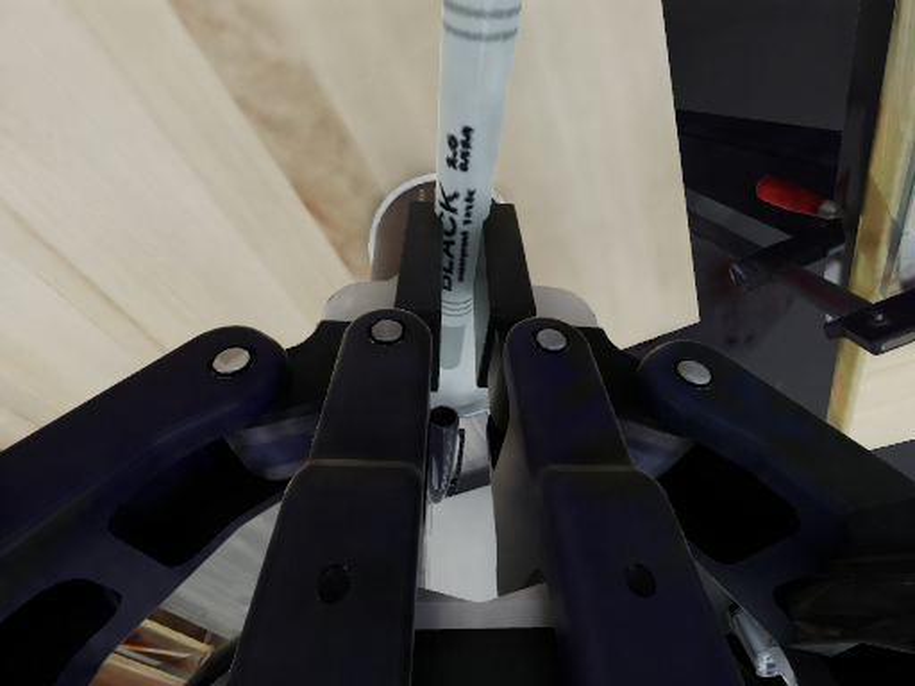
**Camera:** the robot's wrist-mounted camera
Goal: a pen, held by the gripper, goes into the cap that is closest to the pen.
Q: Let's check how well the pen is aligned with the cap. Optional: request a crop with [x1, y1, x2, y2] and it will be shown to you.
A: [370, 260, 560, 450]
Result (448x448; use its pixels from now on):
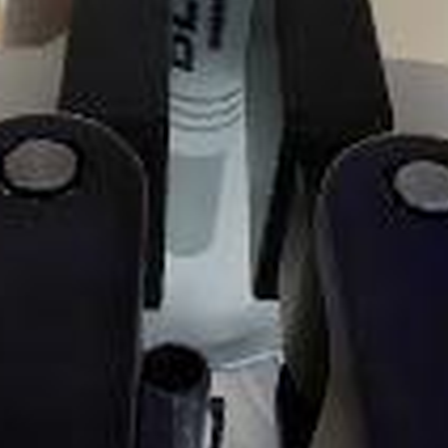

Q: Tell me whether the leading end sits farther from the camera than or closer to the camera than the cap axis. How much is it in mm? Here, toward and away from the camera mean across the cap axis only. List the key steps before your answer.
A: Leading end at (184, 230), cap at (172, 368)
Gap along the axis ≈ 27.5 mm
Pushed straight in, it lands at (173, 368)
Its miss has a component of 0.4 px farther from the camera
Scale that way ≈ 4.41 px/mm
Offset = 0.4 / 4.41 = 0.1 mm
So: 0.1 mm farther

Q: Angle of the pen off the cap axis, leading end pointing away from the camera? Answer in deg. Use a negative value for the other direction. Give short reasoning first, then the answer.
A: If it were straight, the pen would be seen about 54° from end-on
It's seen about 31° from end-on
Its back end leans 54 - 31 = 23° closer to the camera, so its leading end points farther from the camera
So: 23

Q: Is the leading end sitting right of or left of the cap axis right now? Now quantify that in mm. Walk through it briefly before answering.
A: Leading end at (184, 230), cap at (172, 368)
Gap along the axis ≈ 27.5 mm
Pushed straight in, it lands at (173, 368)
Its miss has a component of 0.5 px right
Scale that way ≈ 6.2 px/mm
Offset = 0.5 / 6.2 = 0.1 mm
So: 0.1 mm right
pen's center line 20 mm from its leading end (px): (192, 148)
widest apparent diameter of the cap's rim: 63 px
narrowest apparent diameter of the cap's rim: 46 px
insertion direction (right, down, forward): [-0.08, 0.83, 0.55]
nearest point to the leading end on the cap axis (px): (184, 231)
